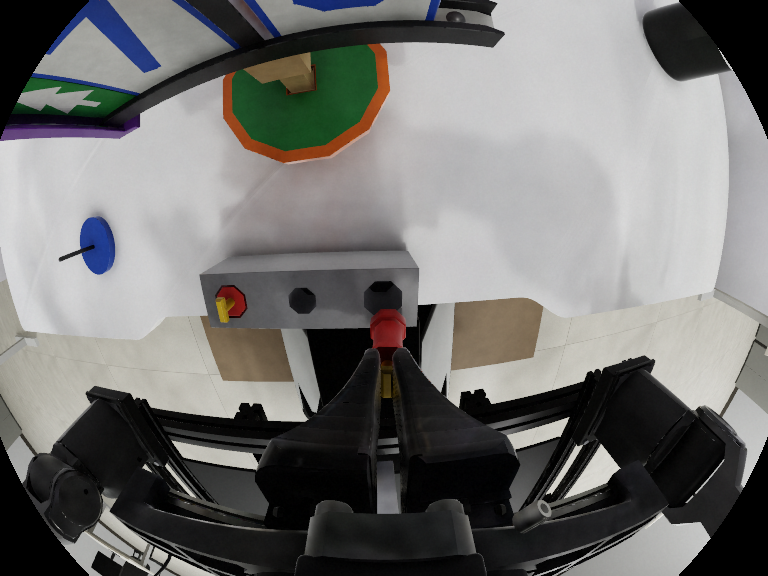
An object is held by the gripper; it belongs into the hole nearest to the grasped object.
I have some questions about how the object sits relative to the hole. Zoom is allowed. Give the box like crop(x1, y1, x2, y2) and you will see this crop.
crop(330, 230, 500, 400)
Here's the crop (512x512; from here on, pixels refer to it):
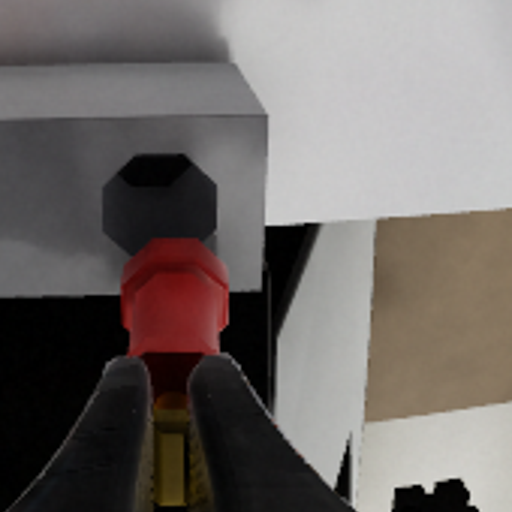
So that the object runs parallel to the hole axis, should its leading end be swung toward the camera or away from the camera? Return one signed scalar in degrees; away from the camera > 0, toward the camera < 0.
-1
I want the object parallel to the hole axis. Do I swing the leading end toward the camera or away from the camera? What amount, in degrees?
1 deg toward
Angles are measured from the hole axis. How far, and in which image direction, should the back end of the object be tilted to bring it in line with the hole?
4° to the right
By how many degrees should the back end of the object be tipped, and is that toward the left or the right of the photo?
4°, toward the right.
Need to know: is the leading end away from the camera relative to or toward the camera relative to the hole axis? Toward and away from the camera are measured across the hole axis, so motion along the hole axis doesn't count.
Away
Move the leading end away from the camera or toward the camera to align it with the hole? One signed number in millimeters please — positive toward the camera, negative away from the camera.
13.0
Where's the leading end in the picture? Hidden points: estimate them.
(175,282)
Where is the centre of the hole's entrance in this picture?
(159,209)
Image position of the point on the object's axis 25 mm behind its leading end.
(174,352)
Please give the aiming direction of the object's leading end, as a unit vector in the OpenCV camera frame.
[0.02, -0.34, 0.94]
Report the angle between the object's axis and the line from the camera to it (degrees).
27
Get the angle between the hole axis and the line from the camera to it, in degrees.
23
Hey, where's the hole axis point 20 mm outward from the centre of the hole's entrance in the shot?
(166,254)
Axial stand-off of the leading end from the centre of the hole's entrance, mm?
5.2 mm
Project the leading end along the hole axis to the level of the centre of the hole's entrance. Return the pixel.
(173,270)
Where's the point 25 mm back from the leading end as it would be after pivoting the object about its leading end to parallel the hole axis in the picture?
(186,353)
